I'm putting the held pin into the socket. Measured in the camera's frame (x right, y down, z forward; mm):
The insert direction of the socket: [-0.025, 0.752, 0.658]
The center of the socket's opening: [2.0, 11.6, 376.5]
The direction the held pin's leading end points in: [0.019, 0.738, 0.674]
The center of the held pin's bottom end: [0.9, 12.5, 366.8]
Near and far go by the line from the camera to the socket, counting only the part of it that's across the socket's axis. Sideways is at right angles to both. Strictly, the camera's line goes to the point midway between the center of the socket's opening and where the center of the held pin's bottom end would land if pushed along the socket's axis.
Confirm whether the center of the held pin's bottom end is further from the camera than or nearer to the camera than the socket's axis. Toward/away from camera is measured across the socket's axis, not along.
Nearer

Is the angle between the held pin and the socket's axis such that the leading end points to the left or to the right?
Right

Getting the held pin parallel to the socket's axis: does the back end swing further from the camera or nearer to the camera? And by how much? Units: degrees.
Further, 1 deg

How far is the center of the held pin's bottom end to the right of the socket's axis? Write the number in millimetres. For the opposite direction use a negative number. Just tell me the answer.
-1
